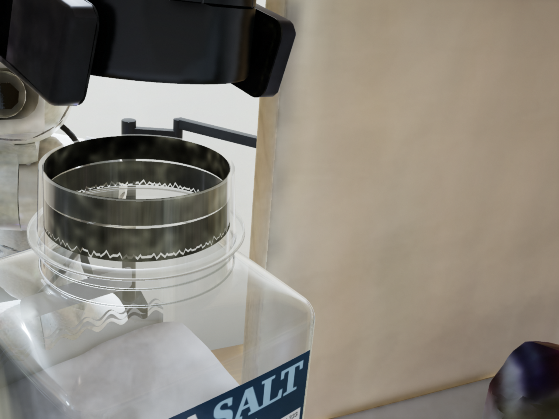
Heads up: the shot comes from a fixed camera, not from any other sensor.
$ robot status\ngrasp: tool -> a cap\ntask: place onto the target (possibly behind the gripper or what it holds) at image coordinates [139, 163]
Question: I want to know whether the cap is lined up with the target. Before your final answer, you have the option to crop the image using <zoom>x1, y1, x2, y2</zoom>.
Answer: <zoom>0, 0, 340, 340</zoom>
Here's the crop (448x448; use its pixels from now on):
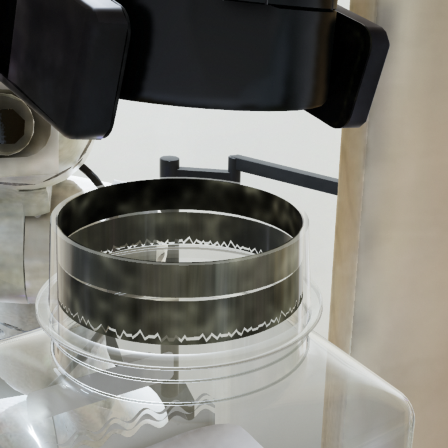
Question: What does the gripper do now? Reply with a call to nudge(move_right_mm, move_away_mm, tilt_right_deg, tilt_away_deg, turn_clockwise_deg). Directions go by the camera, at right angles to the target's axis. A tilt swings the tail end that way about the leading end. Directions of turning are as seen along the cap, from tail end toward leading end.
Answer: nudge(-0.5, -9.6, -3, -5, 0)
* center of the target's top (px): (183, 215)
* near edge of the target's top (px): (183, 266)
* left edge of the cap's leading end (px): (35, 71)
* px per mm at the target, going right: 5.3
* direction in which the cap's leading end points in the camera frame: [-0.12, 0.95, 0.30]
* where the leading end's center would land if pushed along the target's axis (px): (185, 198)
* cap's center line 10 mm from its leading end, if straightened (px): (185, 33)
